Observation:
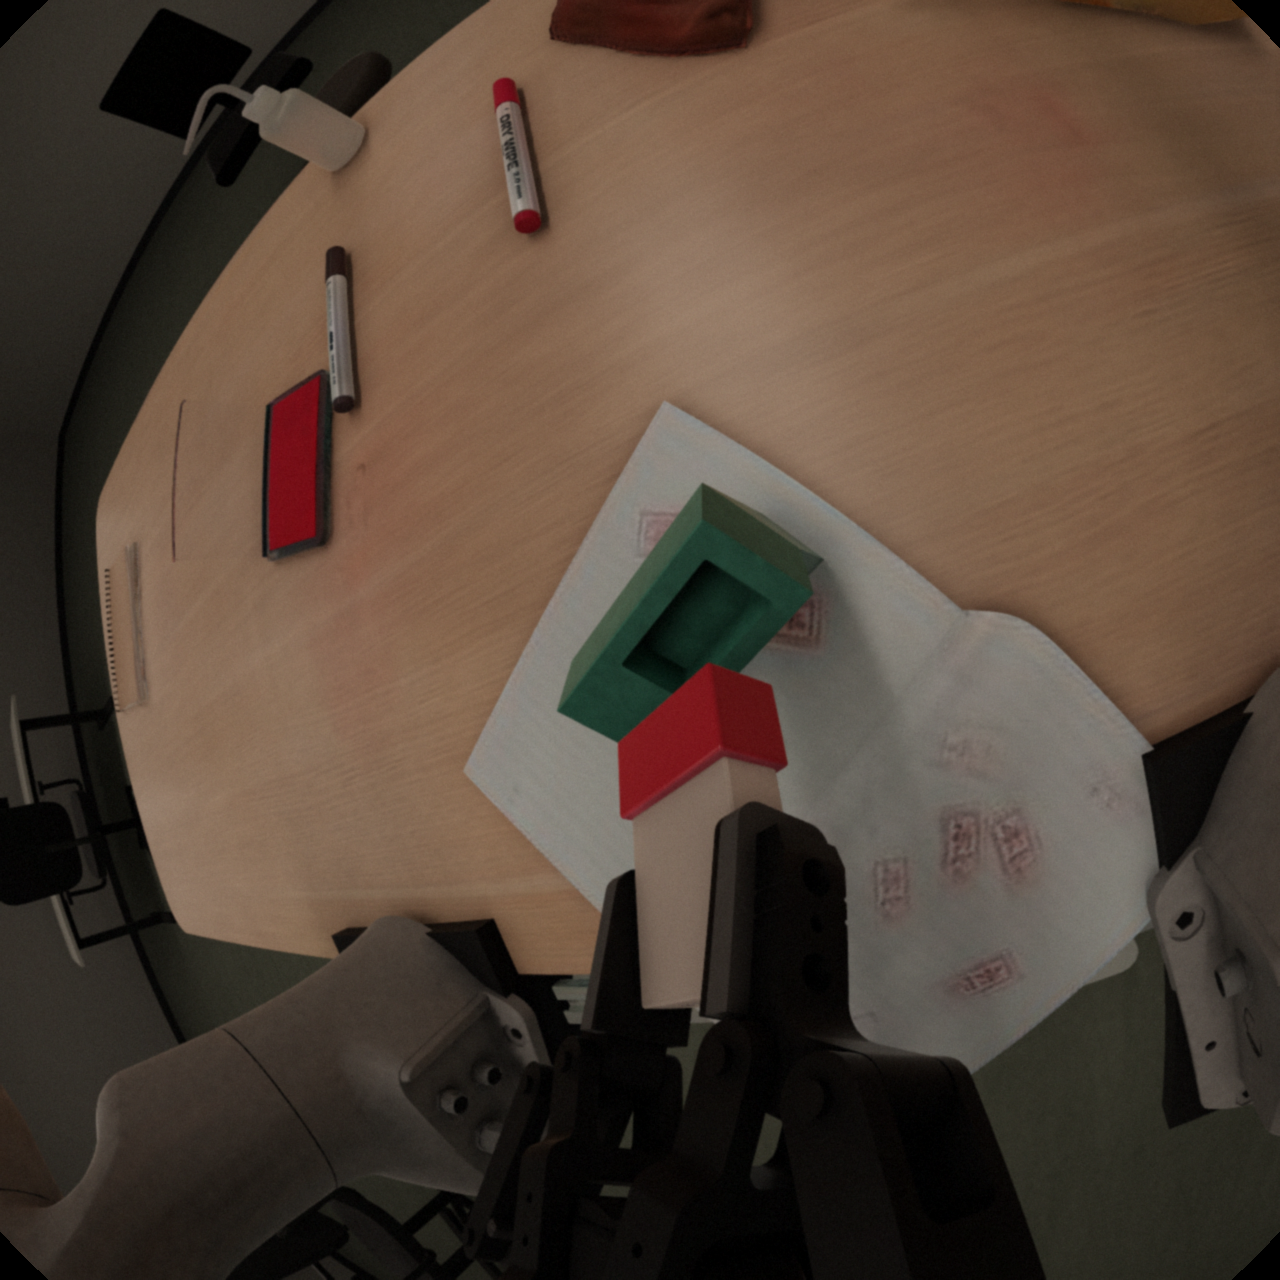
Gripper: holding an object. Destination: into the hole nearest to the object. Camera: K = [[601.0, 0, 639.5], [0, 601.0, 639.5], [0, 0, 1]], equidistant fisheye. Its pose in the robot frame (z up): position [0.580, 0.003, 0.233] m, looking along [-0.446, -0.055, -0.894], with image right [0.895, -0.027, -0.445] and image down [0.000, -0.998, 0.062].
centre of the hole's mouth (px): (694, 635)
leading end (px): (690, 714)
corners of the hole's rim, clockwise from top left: (705, 558), (773, 602), (684, 700), (620, 665)
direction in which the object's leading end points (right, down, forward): [-0.05, -0.77, 0.63]
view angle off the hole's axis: 34 degrees
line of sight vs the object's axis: 58 degrees
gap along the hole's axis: 32 mm
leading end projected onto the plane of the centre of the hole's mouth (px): (693, 636)
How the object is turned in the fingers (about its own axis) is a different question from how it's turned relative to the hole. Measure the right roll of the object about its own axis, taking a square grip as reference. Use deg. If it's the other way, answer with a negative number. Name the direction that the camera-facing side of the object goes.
1
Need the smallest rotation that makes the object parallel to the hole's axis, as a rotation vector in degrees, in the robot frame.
[-17, -6, 2]
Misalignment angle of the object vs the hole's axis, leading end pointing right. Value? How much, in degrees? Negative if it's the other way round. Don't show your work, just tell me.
-7
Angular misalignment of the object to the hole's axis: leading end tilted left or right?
left
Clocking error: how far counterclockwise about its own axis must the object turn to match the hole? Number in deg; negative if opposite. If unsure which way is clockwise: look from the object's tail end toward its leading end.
0
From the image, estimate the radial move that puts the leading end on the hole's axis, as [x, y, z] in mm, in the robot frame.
[0.3, 0.4, 0.2]
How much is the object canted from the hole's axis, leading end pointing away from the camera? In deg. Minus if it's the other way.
-16
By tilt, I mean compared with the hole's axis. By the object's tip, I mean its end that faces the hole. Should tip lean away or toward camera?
away
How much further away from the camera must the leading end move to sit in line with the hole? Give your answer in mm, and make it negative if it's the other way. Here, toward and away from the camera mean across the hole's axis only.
-1
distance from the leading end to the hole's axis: 1 mm
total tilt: 18 degrees
